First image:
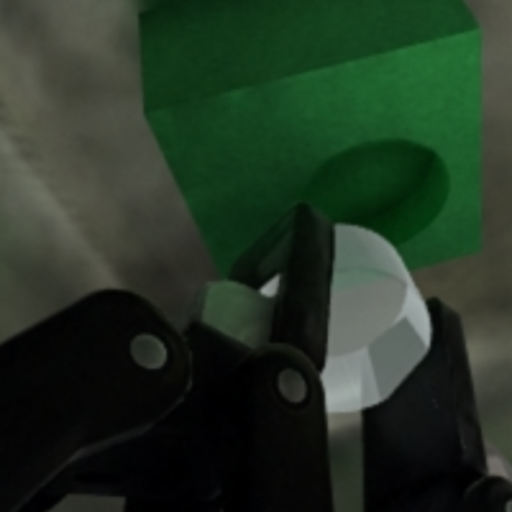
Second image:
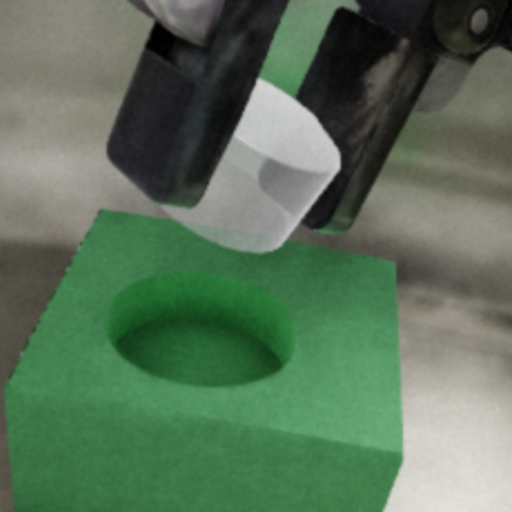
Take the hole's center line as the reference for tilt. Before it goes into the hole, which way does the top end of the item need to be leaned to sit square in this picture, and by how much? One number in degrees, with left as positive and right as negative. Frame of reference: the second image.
22°
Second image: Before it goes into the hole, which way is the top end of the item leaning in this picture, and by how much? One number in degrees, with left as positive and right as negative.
-22°
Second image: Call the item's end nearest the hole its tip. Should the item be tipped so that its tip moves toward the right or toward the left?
Its tip should move toward the right.
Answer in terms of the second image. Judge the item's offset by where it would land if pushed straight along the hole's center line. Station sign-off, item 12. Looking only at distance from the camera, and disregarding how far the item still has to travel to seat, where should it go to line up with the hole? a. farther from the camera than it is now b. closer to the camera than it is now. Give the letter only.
b
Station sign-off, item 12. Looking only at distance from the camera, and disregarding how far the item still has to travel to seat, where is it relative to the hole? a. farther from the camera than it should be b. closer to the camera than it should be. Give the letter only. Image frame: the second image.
a
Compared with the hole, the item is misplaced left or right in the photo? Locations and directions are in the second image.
Left
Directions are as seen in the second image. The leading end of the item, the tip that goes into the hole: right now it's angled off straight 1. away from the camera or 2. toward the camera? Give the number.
1
